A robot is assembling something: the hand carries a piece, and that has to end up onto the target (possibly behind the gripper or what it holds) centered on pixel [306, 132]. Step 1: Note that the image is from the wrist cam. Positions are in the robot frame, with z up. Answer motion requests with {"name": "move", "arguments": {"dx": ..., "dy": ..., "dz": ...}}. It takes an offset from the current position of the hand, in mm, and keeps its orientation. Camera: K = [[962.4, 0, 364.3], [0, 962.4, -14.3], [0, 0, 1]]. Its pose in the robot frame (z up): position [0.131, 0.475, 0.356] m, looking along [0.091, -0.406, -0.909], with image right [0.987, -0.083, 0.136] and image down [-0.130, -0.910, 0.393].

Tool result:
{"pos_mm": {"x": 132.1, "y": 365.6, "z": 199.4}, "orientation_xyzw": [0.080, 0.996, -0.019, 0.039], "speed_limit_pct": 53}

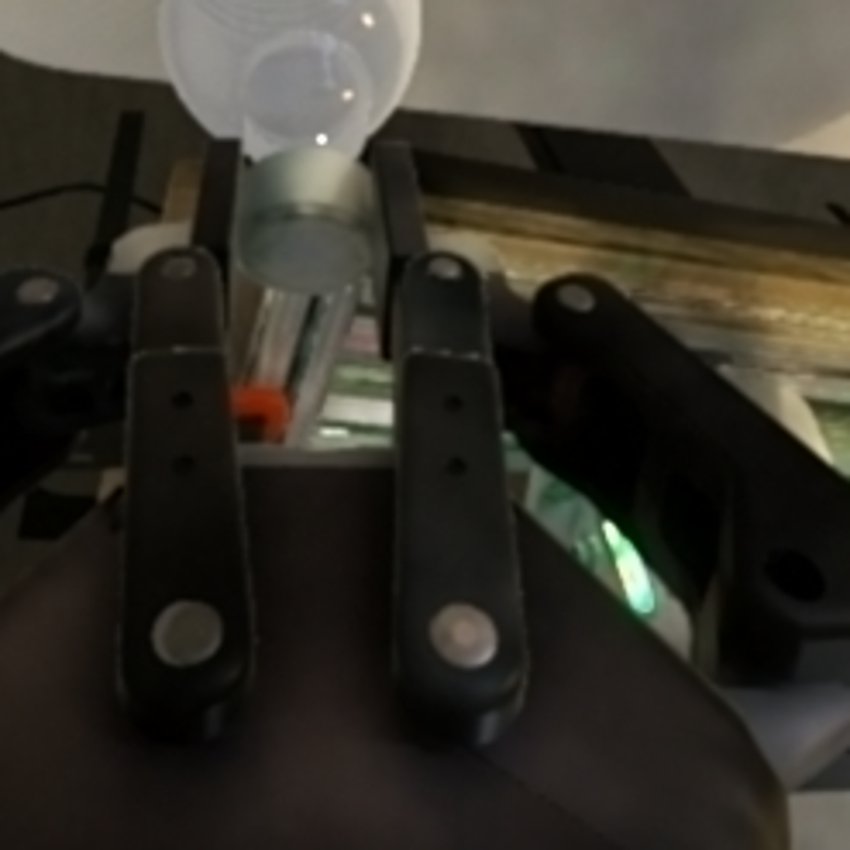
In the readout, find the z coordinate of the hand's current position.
199.4 mm
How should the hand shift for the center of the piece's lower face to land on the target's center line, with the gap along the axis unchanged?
{"name": "move", "arguments": {"dx": 1.3, "dy": 9.9, "dz": 0.0}}
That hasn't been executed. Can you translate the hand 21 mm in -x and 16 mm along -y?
{"name": "move", "arguments": {"dx": -21.0, "dy": -16.0, "dz": 0.0}}
